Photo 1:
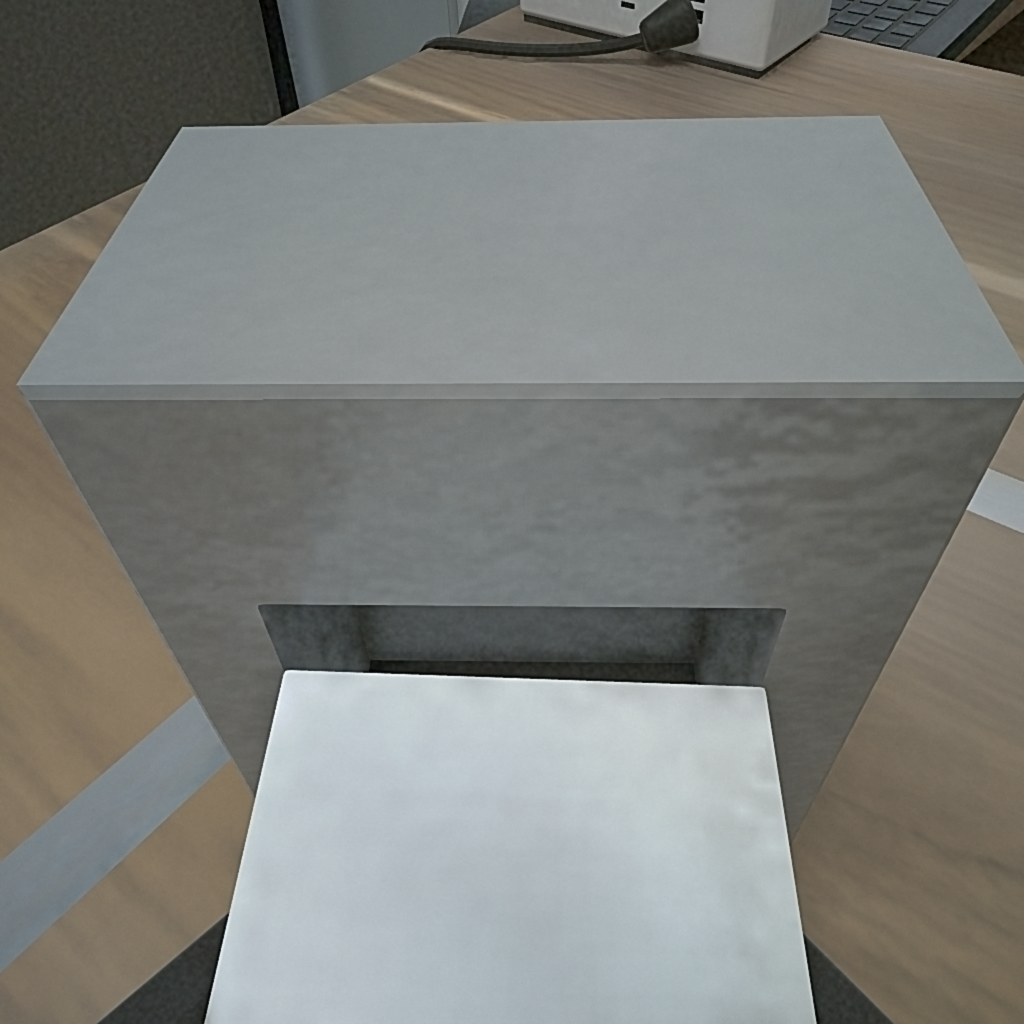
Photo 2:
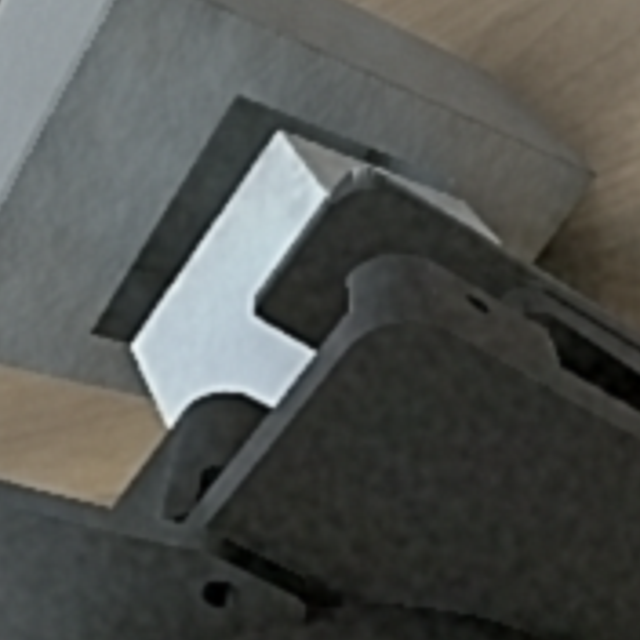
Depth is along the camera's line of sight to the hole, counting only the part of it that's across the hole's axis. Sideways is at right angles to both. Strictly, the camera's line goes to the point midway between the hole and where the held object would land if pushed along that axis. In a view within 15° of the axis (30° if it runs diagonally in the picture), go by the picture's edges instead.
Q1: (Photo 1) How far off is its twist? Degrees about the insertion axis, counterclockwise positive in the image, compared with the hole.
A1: -1.7

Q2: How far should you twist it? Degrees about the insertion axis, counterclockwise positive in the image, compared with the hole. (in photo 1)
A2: +1.7

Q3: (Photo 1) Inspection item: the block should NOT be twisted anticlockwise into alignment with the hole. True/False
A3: False

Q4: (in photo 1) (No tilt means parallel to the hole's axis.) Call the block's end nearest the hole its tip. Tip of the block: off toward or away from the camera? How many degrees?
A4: Toward, 3.8°

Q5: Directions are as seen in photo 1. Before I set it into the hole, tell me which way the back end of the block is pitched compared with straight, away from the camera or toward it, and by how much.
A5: Away from the camera by 3.8°

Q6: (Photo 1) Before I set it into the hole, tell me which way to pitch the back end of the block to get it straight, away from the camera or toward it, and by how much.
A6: Toward the camera by 3.8°

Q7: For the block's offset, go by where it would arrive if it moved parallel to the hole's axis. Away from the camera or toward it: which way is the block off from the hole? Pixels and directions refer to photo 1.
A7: away

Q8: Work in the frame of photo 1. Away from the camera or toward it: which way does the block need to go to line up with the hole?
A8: toward
